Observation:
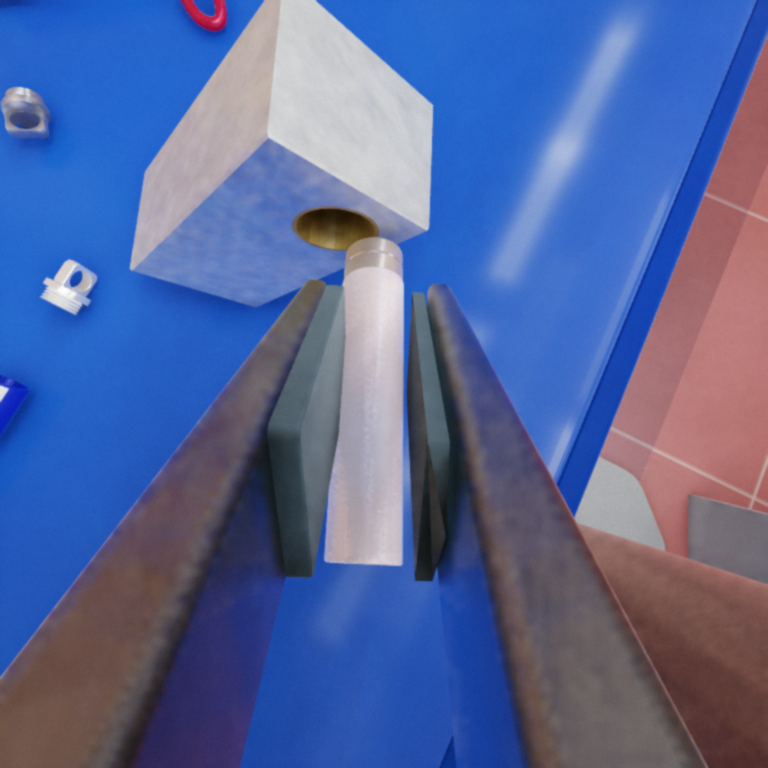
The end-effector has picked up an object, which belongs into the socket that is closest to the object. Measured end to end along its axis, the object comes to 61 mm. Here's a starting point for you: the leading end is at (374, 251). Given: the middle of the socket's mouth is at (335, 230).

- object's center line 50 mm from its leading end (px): (358, 490)
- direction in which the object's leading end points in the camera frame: [0.04, -0.92, 0.39]
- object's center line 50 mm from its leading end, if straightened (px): (361, 493)
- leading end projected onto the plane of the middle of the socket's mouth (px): (375, 239)
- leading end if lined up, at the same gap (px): (334, 242)
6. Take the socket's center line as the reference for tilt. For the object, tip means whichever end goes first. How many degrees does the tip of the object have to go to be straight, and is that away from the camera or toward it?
13°, toward the camera
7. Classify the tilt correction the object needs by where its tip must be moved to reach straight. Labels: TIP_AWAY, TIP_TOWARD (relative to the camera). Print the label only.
TIP_TOWARD
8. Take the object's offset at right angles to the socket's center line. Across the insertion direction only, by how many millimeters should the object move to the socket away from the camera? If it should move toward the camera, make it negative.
-2.2 mm
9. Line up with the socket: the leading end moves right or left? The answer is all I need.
left
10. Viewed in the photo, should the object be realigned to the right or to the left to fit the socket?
Left
